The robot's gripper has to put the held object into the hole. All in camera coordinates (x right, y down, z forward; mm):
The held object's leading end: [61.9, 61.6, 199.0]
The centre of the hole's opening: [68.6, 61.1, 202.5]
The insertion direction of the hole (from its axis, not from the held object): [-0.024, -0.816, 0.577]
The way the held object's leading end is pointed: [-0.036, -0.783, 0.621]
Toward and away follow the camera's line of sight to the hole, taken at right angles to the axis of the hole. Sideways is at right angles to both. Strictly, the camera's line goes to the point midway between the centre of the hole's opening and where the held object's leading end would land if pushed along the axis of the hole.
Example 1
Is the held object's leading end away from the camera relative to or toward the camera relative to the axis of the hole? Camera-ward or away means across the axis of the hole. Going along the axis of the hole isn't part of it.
Toward
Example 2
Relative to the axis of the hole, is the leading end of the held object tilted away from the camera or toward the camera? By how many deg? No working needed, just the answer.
3 degrees away
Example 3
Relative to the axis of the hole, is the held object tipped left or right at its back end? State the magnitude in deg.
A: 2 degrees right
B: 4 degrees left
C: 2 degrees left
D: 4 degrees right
A
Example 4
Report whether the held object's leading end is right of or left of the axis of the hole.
Left
